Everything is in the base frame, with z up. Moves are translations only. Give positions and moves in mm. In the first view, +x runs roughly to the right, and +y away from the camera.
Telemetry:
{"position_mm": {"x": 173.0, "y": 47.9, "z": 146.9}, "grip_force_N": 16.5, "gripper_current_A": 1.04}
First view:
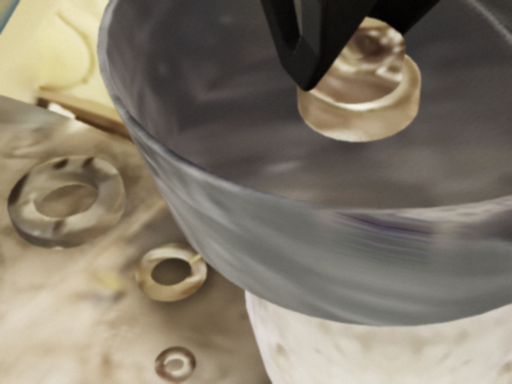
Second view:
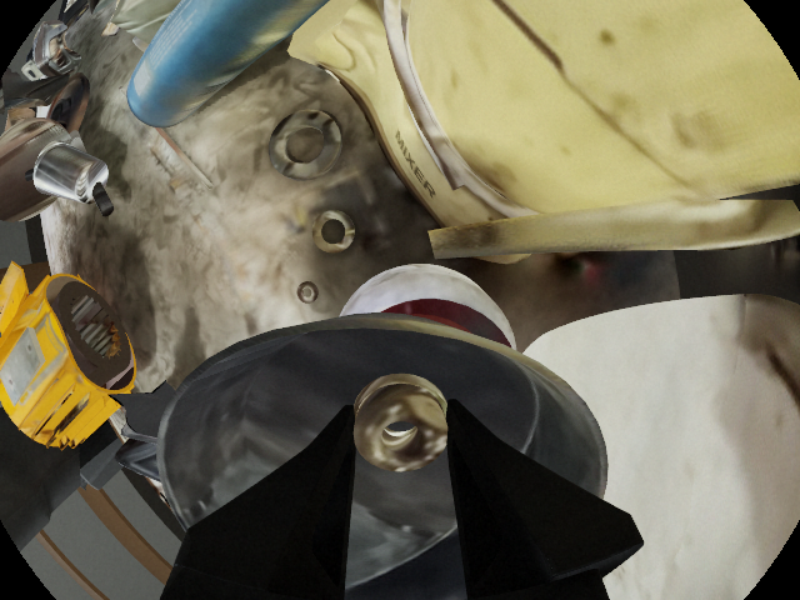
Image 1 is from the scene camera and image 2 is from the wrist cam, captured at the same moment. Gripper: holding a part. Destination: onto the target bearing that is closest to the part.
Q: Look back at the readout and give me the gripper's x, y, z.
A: {"x": 173.0, "y": 47.9, "z": 146.9}
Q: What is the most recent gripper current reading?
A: 1.04 A
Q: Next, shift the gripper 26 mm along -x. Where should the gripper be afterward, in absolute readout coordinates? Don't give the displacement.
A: {"x": 147.0, "y": 47.9, "z": 146.9}
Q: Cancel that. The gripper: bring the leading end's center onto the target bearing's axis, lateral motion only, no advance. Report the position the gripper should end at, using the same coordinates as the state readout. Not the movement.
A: {"x": 175.2, "y": 44.9, "z": 146.9}
